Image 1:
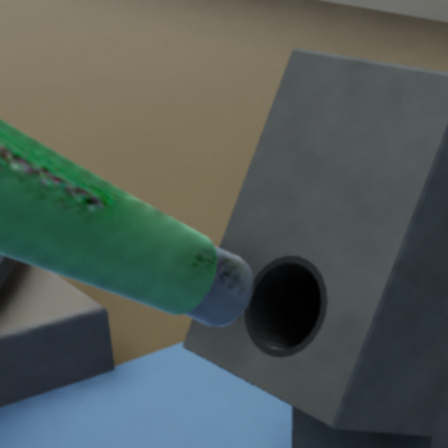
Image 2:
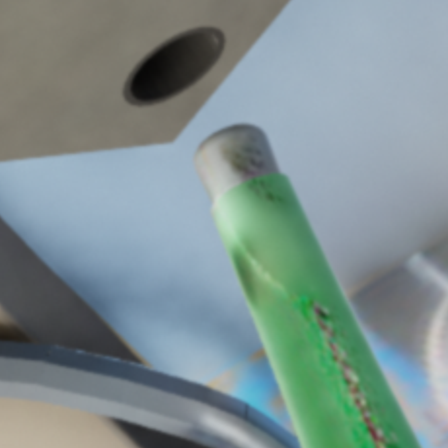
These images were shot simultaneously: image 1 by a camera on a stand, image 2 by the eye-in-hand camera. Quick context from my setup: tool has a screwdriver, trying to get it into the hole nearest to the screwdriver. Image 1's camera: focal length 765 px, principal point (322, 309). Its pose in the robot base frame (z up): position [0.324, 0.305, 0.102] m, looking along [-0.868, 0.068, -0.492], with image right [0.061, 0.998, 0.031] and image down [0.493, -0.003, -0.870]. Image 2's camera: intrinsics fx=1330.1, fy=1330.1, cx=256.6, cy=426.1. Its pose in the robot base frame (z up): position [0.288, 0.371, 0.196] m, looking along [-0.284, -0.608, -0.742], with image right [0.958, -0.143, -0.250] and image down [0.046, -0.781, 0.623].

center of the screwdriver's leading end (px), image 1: (231, 294)
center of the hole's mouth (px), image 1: (284, 306)
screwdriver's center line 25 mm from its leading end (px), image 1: (68, 221)
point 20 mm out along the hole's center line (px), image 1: (185, 277)
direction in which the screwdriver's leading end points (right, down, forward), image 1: [0.60, 0.29, 0.74]
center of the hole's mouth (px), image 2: (174, 67)
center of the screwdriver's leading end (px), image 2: (225, 138)
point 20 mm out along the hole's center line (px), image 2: (257, 196)
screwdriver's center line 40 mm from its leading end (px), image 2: (355, 433)
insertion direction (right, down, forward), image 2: [-0.52, -0.84, 0.19]
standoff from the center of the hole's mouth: 11 mm
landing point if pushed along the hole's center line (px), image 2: (178, 65)
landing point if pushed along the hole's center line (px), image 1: (284, 309)

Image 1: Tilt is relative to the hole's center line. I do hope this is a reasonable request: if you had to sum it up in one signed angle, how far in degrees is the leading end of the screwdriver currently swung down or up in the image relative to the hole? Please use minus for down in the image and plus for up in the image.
-6°

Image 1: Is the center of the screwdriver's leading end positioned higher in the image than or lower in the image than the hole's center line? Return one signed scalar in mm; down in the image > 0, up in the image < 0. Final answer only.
0

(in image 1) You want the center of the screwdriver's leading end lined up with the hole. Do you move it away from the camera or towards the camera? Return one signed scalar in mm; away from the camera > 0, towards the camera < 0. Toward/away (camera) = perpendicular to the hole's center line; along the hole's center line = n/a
0

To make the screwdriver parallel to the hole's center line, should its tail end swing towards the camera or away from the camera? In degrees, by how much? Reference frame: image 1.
towards, 6°

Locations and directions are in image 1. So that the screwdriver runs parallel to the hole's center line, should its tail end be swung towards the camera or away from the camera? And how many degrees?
towards, 6°

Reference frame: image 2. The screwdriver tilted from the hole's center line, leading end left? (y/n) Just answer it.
no

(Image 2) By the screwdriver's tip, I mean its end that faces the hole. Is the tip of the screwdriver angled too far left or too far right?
Too far right
